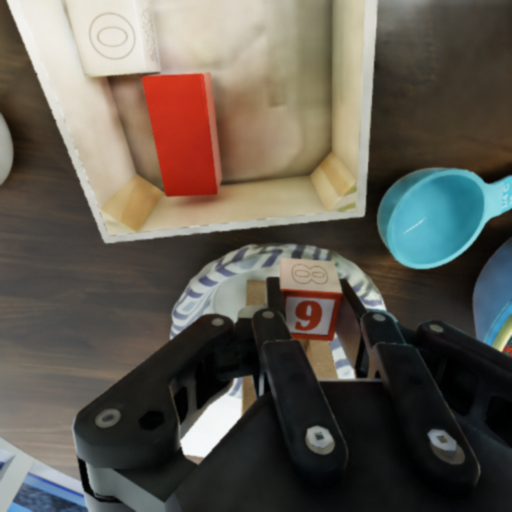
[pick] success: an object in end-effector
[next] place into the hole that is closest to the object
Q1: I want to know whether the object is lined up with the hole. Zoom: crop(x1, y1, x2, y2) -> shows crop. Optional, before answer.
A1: crop(220, 240, 400, 420)
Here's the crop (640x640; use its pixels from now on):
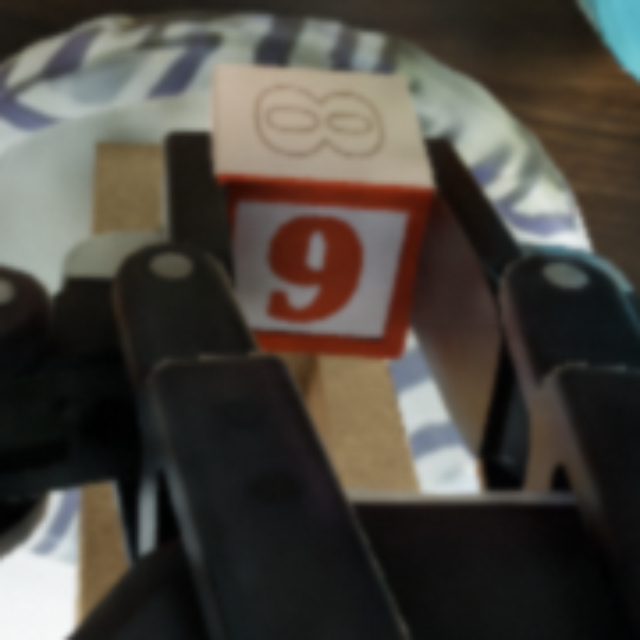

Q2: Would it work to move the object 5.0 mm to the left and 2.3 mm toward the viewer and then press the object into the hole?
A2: Not yet. Turn the object 3° anticlockwise, as seen from its rear end. Then make that move, and slide it straight in.

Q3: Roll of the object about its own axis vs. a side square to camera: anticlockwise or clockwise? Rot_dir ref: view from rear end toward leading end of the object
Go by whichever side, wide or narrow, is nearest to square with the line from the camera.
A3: Anticlockwise
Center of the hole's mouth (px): (238, 417)
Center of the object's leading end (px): (293, 282)
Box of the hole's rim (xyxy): [143, 344, 345, 500]
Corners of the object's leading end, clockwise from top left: (197, 214), (376, 227), (403, 361), (197, 346)
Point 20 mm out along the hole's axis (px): (251, 325)
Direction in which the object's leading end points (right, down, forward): [-0.04, 0.86, 0.51]
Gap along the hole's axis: 27.9 mm
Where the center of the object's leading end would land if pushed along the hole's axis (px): (270, 413)
